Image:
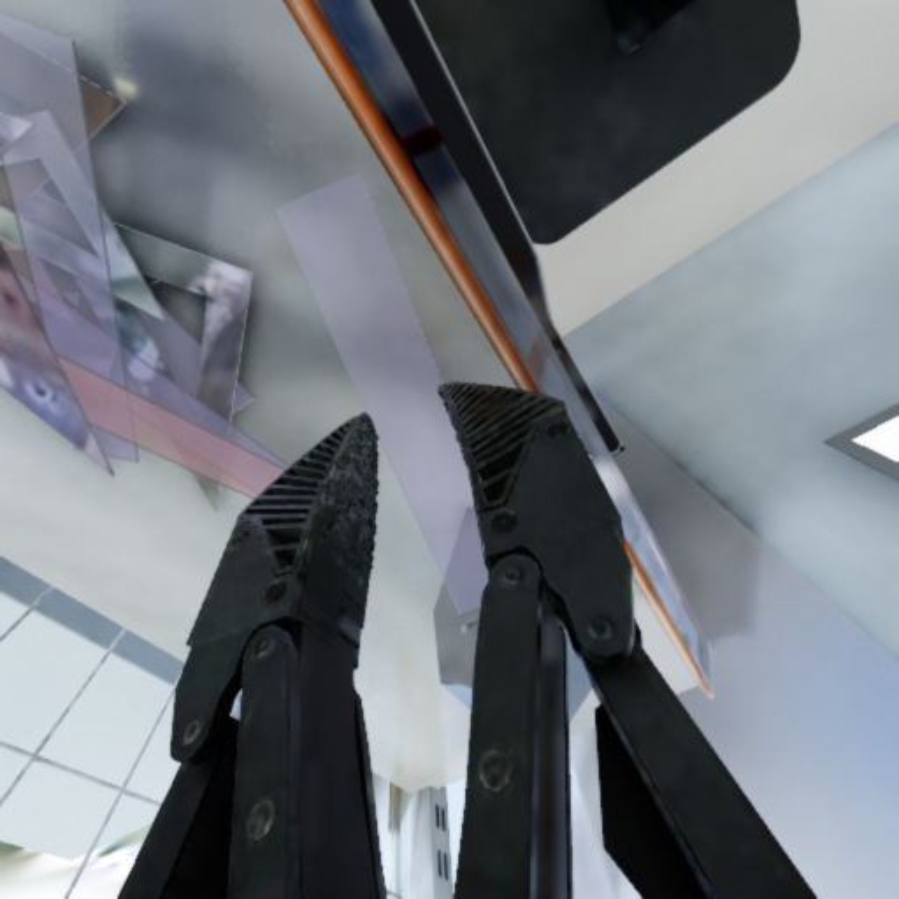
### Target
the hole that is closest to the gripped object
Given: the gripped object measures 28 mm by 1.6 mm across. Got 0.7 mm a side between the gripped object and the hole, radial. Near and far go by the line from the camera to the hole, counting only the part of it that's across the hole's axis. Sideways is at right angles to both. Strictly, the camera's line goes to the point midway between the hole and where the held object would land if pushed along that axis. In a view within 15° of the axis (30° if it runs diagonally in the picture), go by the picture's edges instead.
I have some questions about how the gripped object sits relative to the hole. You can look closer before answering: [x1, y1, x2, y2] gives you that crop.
[280, 330, 630, 680]
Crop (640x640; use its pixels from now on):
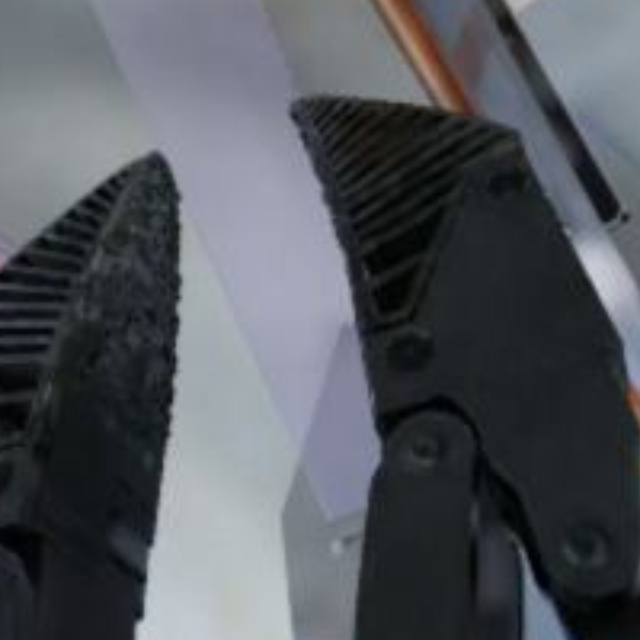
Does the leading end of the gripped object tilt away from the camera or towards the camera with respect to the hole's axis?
Towards
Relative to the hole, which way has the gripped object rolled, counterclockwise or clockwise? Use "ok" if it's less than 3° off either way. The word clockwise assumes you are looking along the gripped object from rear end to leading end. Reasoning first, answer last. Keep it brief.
Across its leading end, its midline runs from x=331, y=522 to x=445, y=481
Matched to the hole, that would run from x=331, y=521 to x=446, y=482
So it's rolled about 1° counterclockwise
Final answer: ok
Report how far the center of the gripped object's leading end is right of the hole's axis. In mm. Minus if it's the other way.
1.1
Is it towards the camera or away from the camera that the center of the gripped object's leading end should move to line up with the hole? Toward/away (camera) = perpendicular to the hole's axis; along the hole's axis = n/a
Away
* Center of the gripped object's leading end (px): x=388, y=501
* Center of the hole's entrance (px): x=394, y=516
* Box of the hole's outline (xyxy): [340, 482, 450, 550]
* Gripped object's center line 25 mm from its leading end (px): x=350, y=413
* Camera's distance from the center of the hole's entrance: 18.9 cm
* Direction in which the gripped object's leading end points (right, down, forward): [0.36, 0.88, 0.31]
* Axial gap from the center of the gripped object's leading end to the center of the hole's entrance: 7.4 mm
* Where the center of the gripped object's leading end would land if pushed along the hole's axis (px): x=403, y=519
